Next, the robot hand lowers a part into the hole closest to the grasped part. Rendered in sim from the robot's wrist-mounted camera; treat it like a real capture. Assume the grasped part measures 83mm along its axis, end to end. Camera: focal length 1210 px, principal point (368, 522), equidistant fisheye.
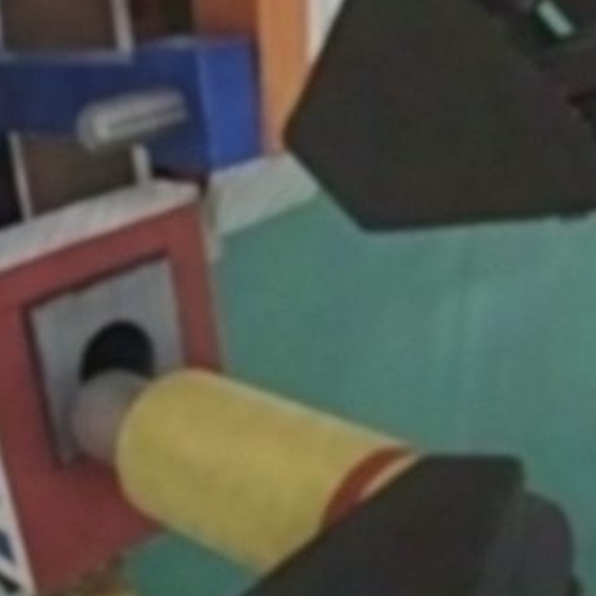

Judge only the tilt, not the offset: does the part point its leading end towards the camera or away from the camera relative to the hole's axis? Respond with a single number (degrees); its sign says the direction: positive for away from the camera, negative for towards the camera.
+1
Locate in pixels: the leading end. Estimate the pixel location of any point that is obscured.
(101, 410)
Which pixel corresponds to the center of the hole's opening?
(117, 365)
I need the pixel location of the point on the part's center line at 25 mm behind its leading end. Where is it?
(196, 451)
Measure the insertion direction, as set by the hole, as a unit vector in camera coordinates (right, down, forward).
[-0.71, -0.31, 0.63]
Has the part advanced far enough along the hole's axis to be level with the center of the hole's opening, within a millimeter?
Yes
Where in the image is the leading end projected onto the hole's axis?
(120, 366)
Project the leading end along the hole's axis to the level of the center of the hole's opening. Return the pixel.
(98, 408)
